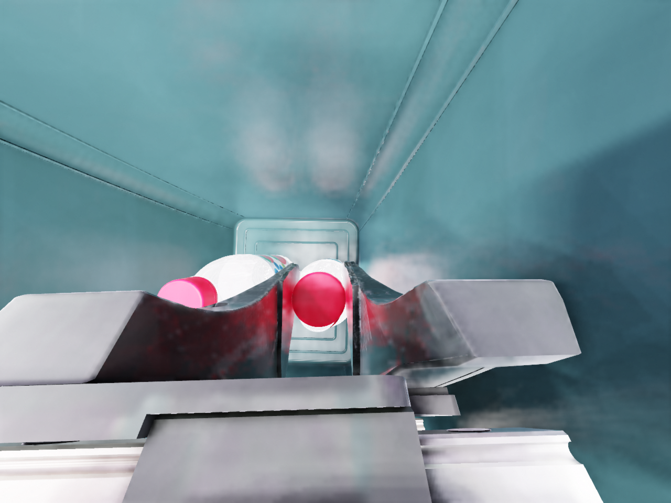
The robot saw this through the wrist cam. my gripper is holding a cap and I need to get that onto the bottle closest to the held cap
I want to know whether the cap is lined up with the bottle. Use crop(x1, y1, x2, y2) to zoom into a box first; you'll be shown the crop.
crop(260, 230, 380, 350)
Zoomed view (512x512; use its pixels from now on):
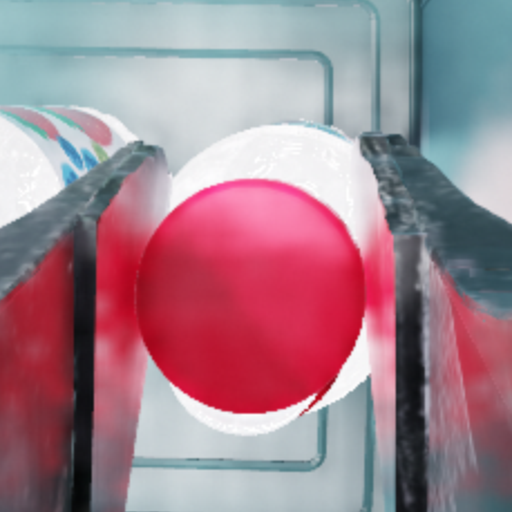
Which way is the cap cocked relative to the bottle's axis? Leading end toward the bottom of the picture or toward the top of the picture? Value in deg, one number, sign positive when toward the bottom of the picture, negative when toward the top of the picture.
5
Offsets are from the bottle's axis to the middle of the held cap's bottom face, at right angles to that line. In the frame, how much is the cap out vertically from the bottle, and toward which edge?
10.7 mm, toward the top edge
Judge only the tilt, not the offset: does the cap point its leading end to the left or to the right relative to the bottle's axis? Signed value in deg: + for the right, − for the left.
0
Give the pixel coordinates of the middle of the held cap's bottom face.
[258, 285]
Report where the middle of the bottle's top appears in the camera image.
[245, 353]
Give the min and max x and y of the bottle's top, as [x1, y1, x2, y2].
[162, 270, 327, 436]
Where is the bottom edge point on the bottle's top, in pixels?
[245, 437]
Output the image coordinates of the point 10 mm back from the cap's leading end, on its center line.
[251, 293]
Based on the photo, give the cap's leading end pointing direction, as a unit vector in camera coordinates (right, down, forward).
[0.02, 0.12, 0.99]
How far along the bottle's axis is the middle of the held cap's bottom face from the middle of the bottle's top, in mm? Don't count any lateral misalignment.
3.2 mm
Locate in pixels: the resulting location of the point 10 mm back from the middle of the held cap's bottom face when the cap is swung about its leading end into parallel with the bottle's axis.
[251, 299]
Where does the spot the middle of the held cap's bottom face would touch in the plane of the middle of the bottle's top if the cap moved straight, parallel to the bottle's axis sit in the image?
[259, 281]
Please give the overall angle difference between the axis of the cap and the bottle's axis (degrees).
5
